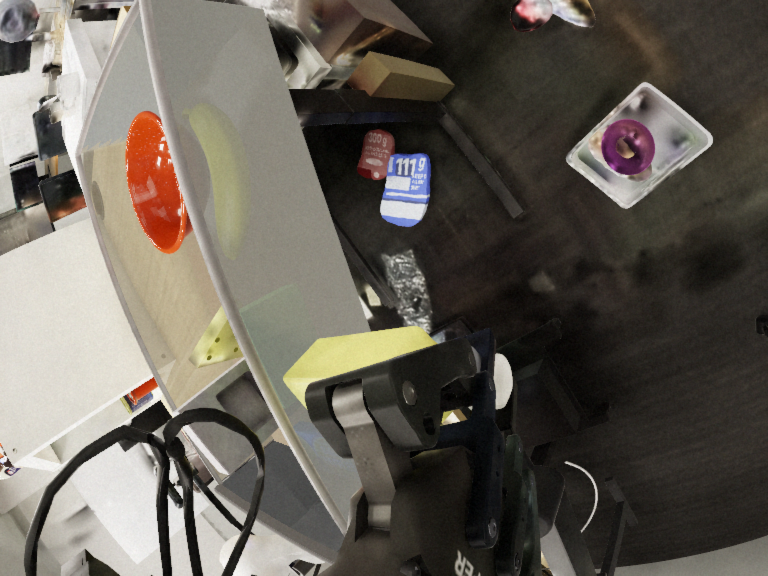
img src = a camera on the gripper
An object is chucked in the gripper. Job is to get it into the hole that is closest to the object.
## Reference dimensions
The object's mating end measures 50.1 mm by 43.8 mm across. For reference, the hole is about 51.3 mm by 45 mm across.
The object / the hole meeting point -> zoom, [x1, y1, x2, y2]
[160, 116, 620, 576]
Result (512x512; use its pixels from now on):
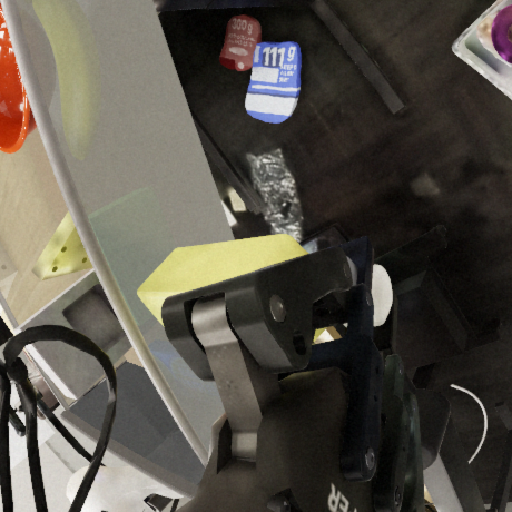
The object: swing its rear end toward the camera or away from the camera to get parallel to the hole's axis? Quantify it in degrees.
2° toward
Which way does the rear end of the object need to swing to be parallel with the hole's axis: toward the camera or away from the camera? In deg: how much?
2° toward
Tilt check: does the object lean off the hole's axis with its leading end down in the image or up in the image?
Up
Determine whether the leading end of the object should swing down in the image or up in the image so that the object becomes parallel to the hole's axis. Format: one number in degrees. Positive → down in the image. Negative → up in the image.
10
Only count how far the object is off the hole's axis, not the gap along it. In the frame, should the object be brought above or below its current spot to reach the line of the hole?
Below
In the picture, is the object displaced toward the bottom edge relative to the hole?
No
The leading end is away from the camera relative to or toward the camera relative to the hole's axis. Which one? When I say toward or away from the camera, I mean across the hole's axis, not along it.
Away
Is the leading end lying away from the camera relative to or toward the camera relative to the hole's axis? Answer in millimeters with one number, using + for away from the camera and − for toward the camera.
7.6
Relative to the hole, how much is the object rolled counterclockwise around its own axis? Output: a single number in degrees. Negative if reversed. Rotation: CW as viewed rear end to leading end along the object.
7
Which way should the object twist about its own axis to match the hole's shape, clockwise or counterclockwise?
Clockwise
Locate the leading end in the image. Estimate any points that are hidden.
[178, 297]
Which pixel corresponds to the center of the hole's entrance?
[98, 320]
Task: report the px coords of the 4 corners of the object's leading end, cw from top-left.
[176, 244], [217, 300], [181, 349], [133, 292]
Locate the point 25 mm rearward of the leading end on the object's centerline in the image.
[205, 297]
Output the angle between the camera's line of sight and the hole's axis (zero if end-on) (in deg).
23
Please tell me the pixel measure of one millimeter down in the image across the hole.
1.2
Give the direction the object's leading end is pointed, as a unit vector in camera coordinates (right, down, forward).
[-0.74, 0.18, 0.65]
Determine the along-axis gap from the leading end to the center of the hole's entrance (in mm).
116.5
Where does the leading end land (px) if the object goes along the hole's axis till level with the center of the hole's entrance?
[105, 316]
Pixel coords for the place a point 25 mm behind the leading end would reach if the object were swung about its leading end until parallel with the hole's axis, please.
[202, 290]
